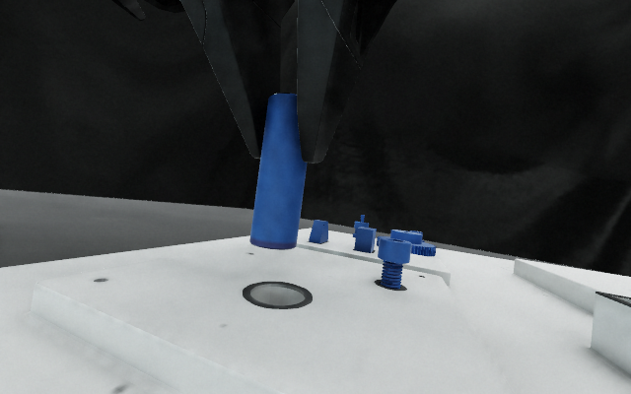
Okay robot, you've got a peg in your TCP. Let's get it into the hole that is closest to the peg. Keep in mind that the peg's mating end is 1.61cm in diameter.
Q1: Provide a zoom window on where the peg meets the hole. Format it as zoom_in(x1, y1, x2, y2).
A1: zoom_in(140, 44, 490, 394)
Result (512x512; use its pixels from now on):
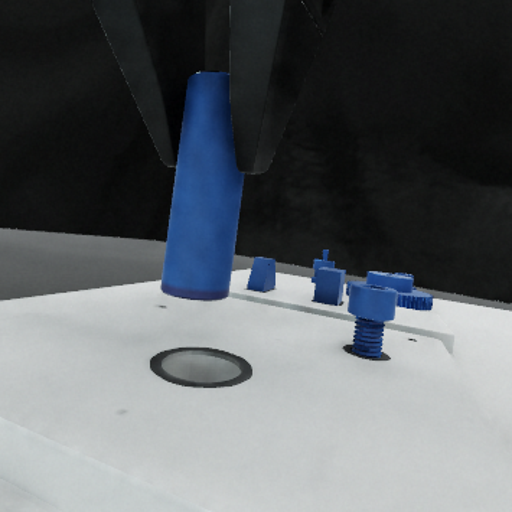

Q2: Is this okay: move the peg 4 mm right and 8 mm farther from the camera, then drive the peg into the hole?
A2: No. That move goes the wrong way. Move the peg 4 mm right and 8 mm closer to the camera. Then slide it straight in.

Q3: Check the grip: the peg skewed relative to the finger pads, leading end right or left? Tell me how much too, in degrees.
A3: 1° right
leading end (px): (194, 293)
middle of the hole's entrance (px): (202, 364)
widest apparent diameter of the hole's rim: 81 px
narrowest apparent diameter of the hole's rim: 31 px
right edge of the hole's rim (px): (242, 368)
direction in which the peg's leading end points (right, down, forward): [-0.13, 0.99, -0.02]
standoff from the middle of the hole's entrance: 13 mm
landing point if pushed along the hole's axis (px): (187, 350)
